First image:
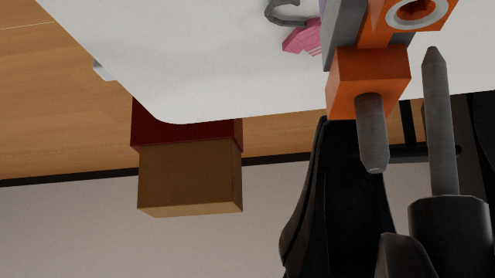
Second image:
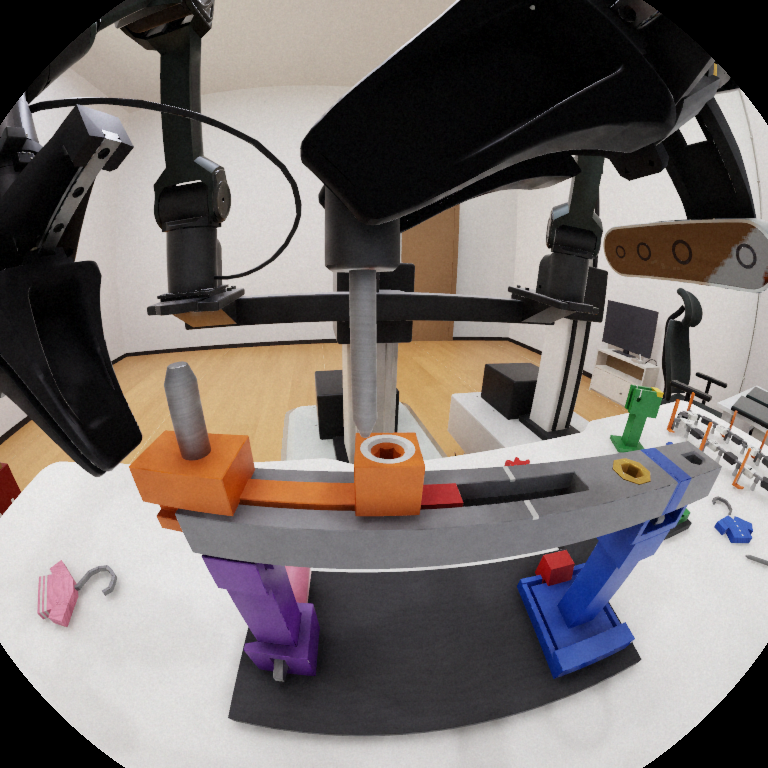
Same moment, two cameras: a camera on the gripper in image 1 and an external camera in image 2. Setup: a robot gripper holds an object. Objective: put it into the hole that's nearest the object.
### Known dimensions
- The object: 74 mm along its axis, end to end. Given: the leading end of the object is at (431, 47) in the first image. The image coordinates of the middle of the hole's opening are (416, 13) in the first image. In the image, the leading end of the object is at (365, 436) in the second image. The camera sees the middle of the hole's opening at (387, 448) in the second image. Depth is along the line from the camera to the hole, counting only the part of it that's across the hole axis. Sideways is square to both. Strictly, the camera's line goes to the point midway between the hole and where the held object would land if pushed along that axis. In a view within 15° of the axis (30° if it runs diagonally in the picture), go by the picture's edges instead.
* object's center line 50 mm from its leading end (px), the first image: (450, 245)
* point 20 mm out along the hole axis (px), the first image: (429, 85)
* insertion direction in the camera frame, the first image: [-0.03, -0.94, 0.34]
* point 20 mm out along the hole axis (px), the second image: (390, 378)
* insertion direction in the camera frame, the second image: [-0.03, 0.94, 0.35]
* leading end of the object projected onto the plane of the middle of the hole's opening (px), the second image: (365, 457)
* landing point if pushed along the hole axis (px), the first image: (428, 26)
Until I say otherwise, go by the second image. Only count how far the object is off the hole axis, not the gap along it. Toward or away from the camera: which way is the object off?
Toward the camera
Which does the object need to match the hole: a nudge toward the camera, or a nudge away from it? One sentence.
It needs a nudge away from the camera.
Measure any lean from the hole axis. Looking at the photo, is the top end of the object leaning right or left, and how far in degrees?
Left, 1.6°
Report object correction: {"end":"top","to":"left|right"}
{"end":"top","to":"right"}
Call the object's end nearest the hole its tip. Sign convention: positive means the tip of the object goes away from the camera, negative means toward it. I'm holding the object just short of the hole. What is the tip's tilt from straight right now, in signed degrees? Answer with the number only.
-3.9
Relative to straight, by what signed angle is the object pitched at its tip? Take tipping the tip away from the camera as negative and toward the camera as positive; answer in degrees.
+3.9°
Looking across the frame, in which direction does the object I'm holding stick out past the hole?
To the left.
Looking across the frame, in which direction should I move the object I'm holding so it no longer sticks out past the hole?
To the right.
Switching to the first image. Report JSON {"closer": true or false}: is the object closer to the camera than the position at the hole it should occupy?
{"closer": false}
